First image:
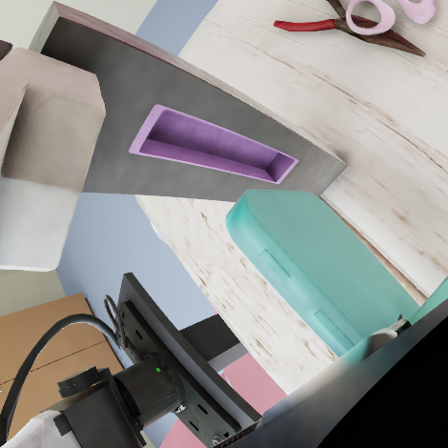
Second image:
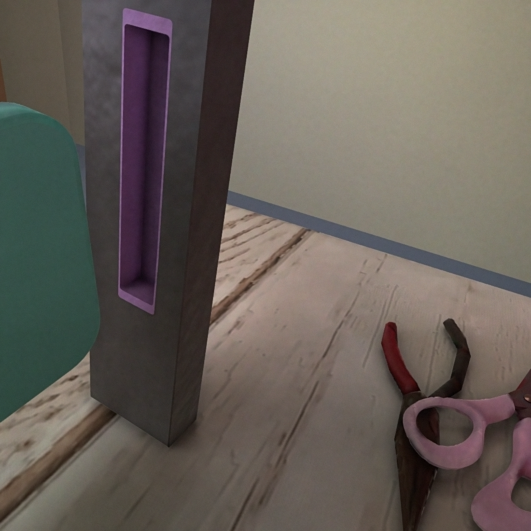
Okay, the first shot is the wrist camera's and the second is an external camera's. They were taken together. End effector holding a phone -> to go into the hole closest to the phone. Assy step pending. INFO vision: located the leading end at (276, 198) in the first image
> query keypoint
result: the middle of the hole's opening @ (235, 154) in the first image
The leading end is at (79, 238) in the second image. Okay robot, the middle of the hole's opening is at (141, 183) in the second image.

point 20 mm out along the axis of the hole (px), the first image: (267, 188)
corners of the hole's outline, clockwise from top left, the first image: (164, 107), (295, 159), (276, 182), (137, 152)
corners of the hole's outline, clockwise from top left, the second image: (124, 22), (170, 35), (153, 306), (119, 288)
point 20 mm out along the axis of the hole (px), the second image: (87, 202)
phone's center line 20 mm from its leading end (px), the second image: (13, 272)
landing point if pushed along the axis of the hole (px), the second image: (129, 217)
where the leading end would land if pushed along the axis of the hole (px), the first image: (248, 167)

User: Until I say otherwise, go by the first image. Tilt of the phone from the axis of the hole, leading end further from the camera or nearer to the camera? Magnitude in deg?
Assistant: nearer, 7°

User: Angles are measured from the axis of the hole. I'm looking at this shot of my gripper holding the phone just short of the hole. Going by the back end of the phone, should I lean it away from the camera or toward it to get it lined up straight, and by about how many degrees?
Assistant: Toward the camera, 7°

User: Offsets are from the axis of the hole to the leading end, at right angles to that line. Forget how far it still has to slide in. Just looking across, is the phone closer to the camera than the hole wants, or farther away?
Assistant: farther away

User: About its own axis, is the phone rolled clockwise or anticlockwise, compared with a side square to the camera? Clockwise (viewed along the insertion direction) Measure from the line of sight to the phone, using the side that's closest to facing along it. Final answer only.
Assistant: anticlockwise

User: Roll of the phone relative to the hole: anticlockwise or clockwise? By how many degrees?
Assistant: 0°

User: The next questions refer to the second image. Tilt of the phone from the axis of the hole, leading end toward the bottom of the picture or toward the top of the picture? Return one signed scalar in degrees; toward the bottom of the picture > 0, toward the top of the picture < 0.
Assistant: -4

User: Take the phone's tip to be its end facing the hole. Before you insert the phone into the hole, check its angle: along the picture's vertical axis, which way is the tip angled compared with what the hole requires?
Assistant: Up
